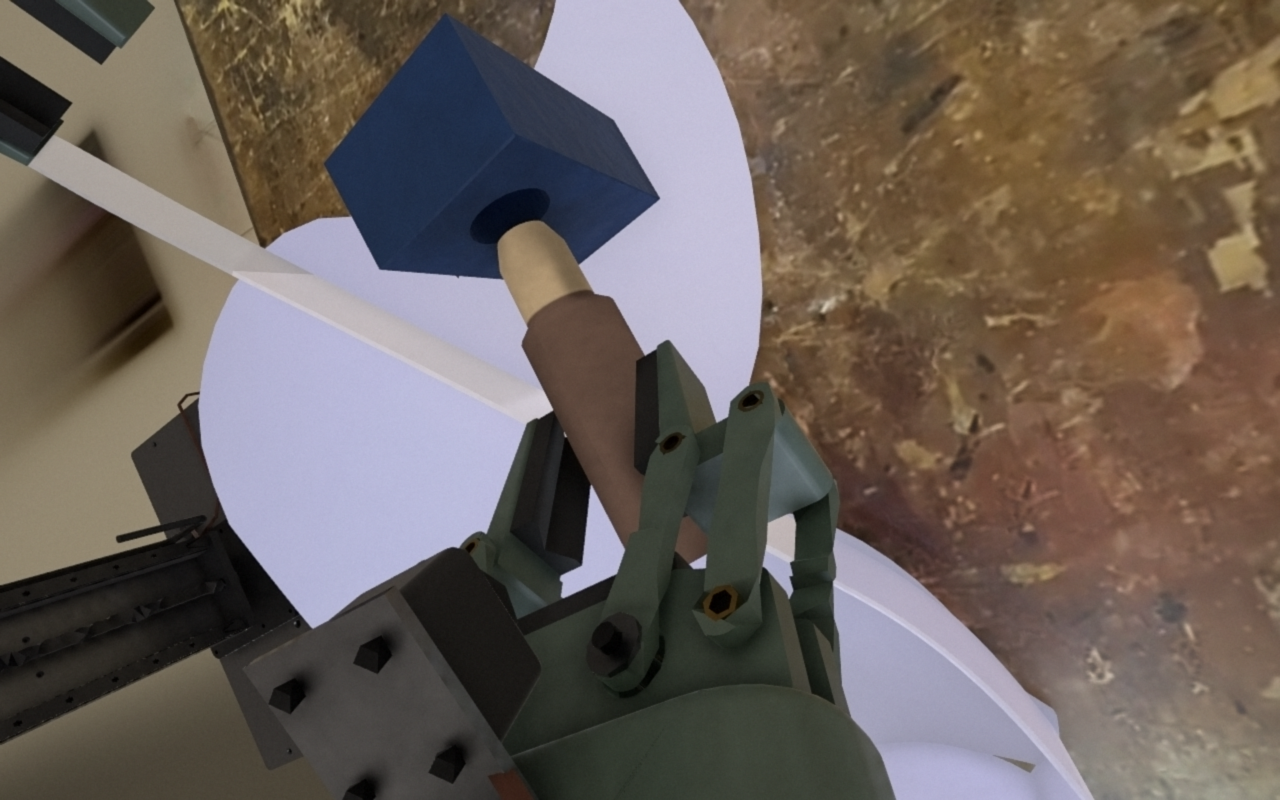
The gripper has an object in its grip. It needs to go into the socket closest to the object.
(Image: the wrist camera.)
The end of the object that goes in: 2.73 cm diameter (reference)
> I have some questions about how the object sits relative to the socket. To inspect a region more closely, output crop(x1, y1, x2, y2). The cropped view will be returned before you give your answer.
crop(350, 100, 730, 480)
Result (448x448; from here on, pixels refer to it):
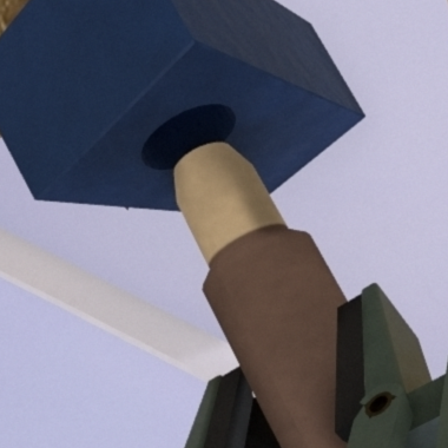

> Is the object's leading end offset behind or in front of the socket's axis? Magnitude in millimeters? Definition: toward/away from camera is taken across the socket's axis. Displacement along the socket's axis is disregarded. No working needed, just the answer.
9.2 mm behind

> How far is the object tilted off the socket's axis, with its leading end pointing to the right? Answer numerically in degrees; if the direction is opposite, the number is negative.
1

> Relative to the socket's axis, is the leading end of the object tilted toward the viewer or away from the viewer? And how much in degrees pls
1° away

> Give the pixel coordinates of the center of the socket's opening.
(189, 138)

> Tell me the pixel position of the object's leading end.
(201, 158)

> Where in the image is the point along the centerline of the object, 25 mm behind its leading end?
(241, 233)

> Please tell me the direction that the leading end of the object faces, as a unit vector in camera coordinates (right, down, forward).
[-0.47, -0.87, 0.12]

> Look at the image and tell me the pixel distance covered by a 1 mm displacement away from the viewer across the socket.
1.8

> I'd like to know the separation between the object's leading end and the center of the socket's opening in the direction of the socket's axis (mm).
2.5

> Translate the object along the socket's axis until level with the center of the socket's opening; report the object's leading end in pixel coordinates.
(197, 151)
